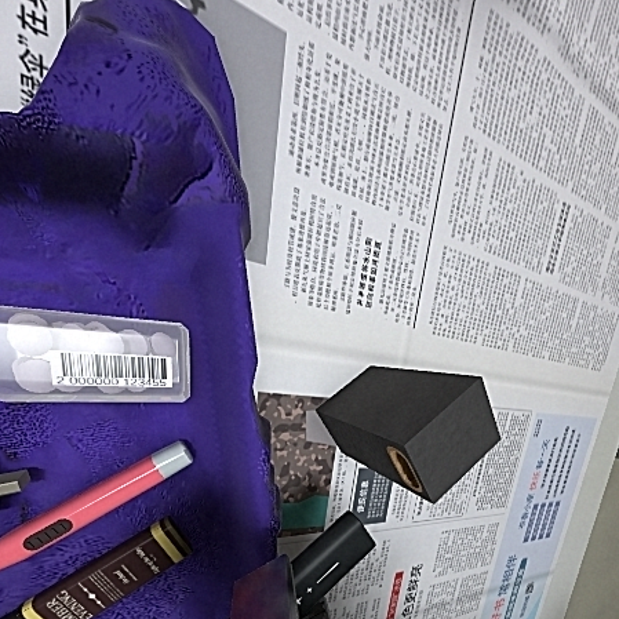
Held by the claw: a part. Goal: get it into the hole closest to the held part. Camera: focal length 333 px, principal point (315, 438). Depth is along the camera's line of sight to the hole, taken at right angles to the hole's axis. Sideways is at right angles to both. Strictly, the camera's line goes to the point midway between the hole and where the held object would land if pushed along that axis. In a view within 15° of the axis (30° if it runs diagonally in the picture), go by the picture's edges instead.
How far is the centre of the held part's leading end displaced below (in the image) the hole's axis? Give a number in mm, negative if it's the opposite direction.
6

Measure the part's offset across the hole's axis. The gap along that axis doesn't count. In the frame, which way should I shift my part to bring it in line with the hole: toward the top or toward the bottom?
top
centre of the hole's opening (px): (404, 469)
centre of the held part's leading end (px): (362, 527)
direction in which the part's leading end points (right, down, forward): [0.75, -0.62, 0.20]
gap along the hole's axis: 30 mm
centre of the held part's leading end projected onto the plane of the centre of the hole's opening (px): (412, 480)
